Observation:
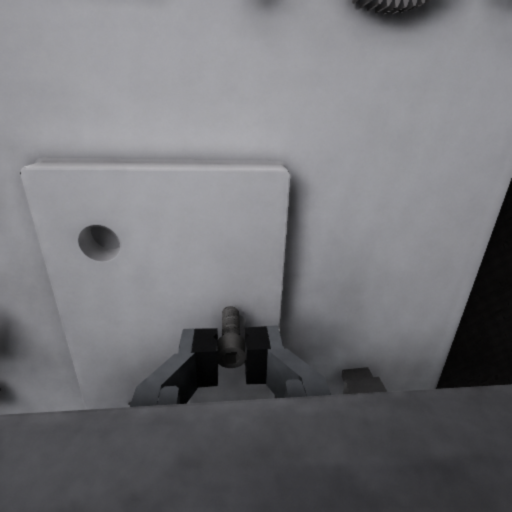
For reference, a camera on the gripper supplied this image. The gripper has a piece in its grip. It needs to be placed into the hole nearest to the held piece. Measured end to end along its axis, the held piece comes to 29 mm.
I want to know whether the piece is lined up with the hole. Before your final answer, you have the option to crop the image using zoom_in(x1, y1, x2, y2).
zoom_in(180, 270, 300, 390)
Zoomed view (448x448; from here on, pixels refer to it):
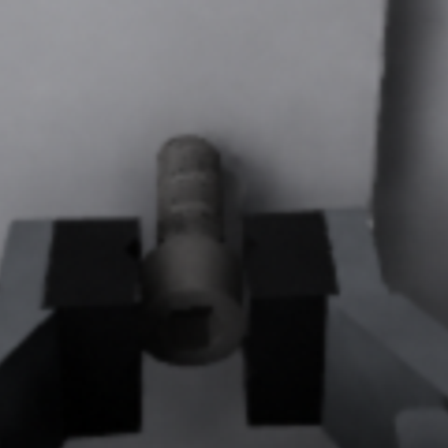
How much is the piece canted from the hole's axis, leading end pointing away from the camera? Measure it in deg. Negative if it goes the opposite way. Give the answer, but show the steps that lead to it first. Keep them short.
Leading end at (189, 157)
20 mm back along its center line: (191, 272)
If it were straight, that would be at (192, 258)
The difference has a component of 14.4 px away from the camera
At about 6.87 px/mm, that's 14.4 / 6.87 = 2.1 mm
Its tail end leans asin(2.1 / 20) = 6° that way, so its leading end points toward the camera
=> -6
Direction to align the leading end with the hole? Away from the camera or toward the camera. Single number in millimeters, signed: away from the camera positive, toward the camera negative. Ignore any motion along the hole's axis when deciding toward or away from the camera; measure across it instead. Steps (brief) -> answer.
Leading end at (189, 157), hole at (210, 196)
Gap along the axis ≈ 1.8 mm
Pushed straight in, it lands at (188, 149)
Its miss has a component of 48.1 px toward the camera
Scale that way ≈ 6.21 px/mm
Offset = 48.1 / 6.21 = 7.7 mm
=> +7.7
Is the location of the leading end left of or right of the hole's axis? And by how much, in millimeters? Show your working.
Leading end at (189, 157), hole at (210, 196)
Gap along the axis ≈ 1.8 mm
Pushed straight in, it lands at (188, 149)
Its miss has a component of 19.7 px left
Scale that way ≈ 7.55 px/mm
Offset = 19.7 / 7.55 = 2.6 mm
=> left, 2.6 mm
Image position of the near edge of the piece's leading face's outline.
(187, 132)
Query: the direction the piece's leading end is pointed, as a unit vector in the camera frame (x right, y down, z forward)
[-0.08, -0.52, 0.85]
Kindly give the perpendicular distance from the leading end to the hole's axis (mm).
8.2 mm
